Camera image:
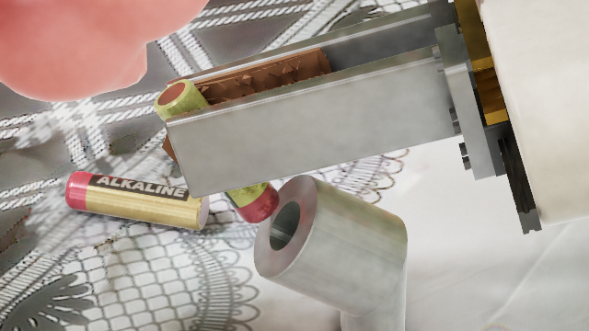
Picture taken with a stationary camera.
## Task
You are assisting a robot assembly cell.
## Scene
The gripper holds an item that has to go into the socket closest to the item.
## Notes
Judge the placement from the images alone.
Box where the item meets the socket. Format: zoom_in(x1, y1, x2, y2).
zoom_in(210, 170, 310, 270)
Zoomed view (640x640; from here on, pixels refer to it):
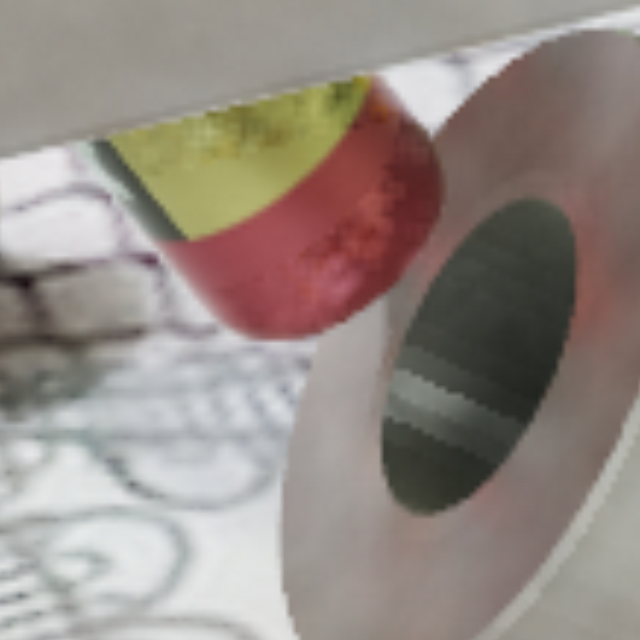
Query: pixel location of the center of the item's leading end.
(358,274)
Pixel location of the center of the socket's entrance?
(478,355)
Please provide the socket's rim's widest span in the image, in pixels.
341 px
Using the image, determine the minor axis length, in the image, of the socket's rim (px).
153 px
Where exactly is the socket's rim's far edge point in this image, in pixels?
(409,324)
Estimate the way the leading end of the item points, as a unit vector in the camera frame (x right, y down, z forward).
[0.55, 0.71, 0.44]
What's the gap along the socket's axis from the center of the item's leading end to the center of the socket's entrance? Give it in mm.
6.7 mm
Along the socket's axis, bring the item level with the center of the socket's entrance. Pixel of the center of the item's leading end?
(472,325)
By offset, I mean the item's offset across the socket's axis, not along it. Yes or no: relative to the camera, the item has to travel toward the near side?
Yes
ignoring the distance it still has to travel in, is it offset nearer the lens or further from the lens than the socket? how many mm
further from the lens, 1.9 mm
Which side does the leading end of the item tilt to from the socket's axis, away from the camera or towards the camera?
away
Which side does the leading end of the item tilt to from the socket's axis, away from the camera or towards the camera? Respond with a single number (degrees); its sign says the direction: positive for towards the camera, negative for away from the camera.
-4
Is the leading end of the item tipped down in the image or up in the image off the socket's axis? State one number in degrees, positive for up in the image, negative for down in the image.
-24
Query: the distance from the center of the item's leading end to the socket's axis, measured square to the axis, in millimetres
2.2 mm
